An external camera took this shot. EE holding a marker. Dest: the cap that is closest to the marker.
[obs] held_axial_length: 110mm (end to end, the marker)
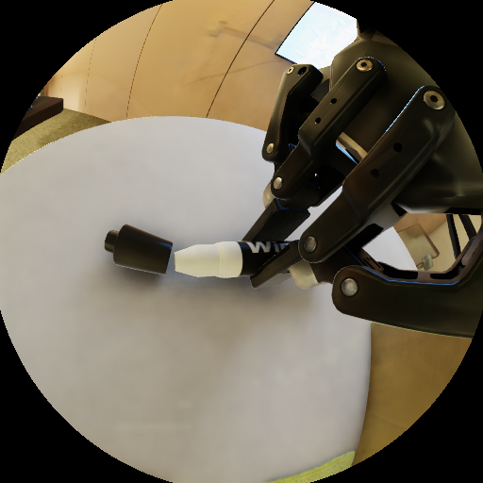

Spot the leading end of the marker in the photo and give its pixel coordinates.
(174, 261)

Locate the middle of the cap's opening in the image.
(168, 258)

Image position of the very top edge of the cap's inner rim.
(172, 242)

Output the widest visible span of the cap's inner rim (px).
32 px

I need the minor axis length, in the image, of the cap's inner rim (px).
1 px

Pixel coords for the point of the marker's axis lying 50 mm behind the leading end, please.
(271, 257)

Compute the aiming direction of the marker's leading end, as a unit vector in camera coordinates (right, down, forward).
[-0.90, 0.00, -0.43]

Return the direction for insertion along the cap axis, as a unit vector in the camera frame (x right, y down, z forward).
[-0.90, -0.27, -0.35]

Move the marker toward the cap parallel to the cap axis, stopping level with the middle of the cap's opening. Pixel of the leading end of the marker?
(167, 259)

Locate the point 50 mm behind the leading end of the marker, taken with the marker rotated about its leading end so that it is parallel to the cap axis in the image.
(271, 283)

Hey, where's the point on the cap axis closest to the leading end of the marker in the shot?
(174, 260)

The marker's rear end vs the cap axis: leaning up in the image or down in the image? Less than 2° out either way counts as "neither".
Up

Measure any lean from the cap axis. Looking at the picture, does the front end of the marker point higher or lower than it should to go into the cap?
lower
